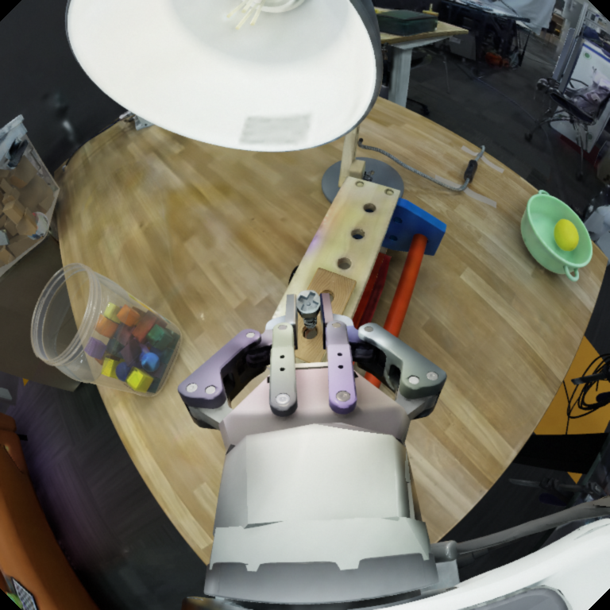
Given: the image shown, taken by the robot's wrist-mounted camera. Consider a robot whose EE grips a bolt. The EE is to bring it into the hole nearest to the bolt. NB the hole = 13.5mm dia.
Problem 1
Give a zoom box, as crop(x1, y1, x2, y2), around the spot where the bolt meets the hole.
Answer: crop(250, 270, 350, 370)
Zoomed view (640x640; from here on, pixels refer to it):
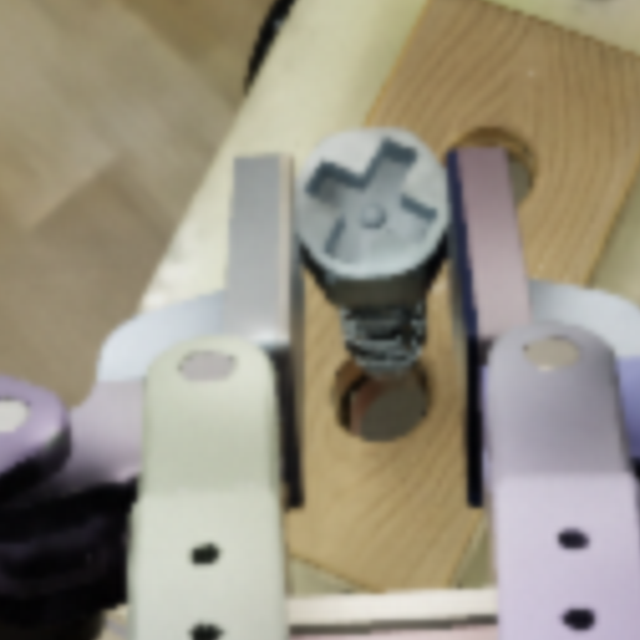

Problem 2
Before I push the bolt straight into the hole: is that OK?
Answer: No. Swing the bolt's back end 4° left, pivoting on its lower end. Move the bolt 3 mm left and 4 mm closer to the camera. Then push it straight in.
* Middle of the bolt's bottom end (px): (387, 352)
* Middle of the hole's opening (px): (379, 395)
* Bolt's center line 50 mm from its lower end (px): (371, 204)
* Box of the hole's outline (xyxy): [331, 348, 429, 442]
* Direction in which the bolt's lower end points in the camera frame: [0.06, 0.40, 0.92]
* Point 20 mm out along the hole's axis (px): (363, 349)
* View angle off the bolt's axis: 19°
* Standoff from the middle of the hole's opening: 3 mm
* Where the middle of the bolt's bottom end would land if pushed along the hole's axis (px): (389, 359)
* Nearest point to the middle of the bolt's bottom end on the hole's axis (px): (377, 388)
